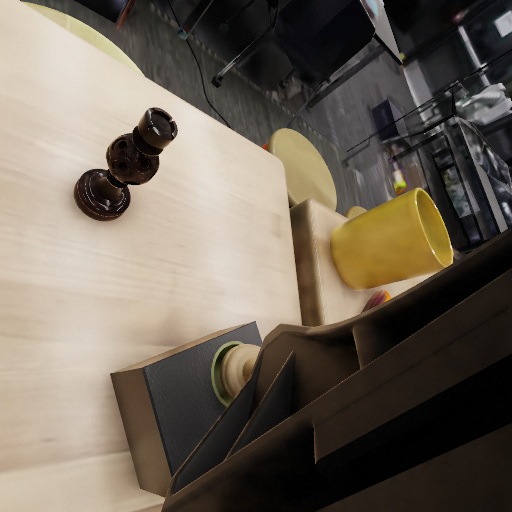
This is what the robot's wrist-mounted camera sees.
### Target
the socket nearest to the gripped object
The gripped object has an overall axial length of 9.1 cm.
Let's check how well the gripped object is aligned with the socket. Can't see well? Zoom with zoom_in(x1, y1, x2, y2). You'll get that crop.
zoom_in(170, 320, 280, 430)
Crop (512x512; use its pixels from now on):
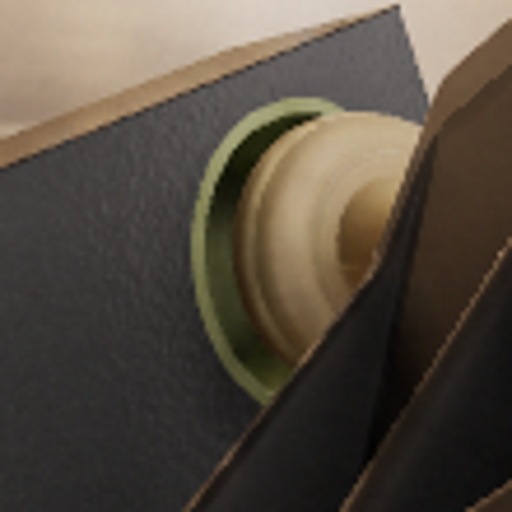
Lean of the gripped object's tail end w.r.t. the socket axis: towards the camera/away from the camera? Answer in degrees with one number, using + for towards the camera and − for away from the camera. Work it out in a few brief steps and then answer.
If it were straight, the gripped object would be seen about 42° from end-on
It's seen about 26° from end-on
Its tail end leans 42 - 26 = 16° towards the camera, so its leading end points away from the camera
Final answer: +16
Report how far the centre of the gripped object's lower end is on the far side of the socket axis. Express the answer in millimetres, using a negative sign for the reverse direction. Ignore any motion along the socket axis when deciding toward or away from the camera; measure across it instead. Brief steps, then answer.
Leading end at (346, 247), socket at (312, 252)
Gap along the axis ≈ 4.4 mm
Pushed straight in, it lands at (322, 250)
Its miss has a component of 10.2 px away from the camera
Scale that way ≈ 6.37 px/mm
Offset = 10.2 / 6.37 = 1.6 mm
Final answer: +1.6
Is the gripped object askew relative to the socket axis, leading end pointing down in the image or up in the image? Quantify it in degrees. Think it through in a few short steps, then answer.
Leading end at (346, 247)
10 mm back along its center line: (385, 245)
If it were straight, that would be at (404, 241)
The difference has a component of 2.2 px down in the image
At about 9.37 px/mm, that's 2.2 / 9.37 = 0.2 mm
Its tail end leans asin(0.2 / 10) = 1° that way, so its leading end points up in the image
Final answer: 1° up
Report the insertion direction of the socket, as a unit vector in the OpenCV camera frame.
[-0.68, 0.31, 0.66]
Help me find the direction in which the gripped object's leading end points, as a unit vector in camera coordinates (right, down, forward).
[-0.46, 0.32, 0.83]
